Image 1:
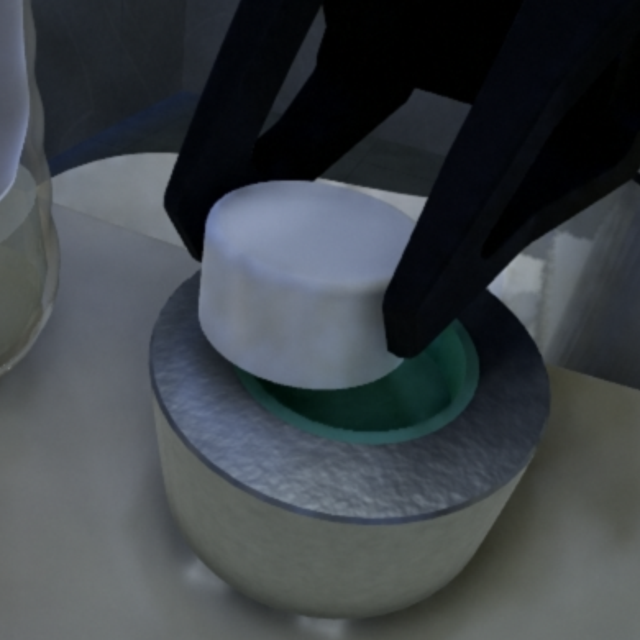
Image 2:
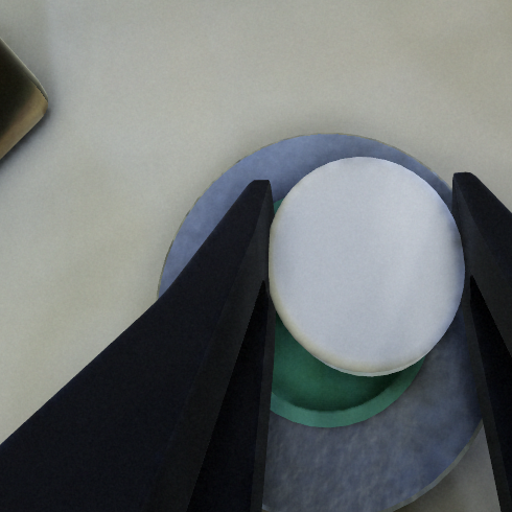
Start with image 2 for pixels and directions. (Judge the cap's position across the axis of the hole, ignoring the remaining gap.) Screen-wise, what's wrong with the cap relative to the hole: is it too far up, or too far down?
It's too far up on the screen.
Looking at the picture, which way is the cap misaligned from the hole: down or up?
Up
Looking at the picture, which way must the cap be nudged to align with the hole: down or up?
Down
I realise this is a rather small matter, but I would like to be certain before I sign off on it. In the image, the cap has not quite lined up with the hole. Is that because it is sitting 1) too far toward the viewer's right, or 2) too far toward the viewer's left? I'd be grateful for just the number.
1
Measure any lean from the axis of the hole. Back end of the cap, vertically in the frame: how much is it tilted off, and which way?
5°, down
